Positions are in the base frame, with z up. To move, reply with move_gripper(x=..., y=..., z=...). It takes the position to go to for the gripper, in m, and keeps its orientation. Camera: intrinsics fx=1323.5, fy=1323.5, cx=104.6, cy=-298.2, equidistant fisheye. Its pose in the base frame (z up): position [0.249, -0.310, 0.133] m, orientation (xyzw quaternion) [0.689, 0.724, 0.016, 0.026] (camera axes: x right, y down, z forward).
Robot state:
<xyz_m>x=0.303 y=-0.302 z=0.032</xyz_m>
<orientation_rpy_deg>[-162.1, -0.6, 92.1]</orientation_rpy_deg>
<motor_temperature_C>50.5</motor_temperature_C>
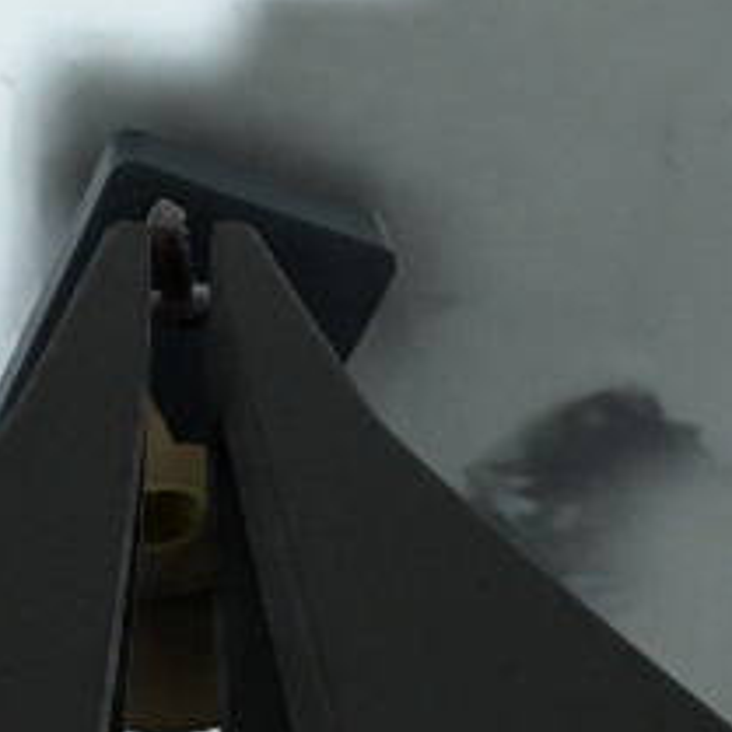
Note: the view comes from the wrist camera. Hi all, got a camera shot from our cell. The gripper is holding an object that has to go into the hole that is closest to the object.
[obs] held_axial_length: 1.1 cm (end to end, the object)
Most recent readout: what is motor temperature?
50.5 C

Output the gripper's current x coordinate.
0.303

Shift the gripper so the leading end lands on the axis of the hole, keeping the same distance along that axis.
move_gripper(x=0.304, y=-0.306, z=0.036)
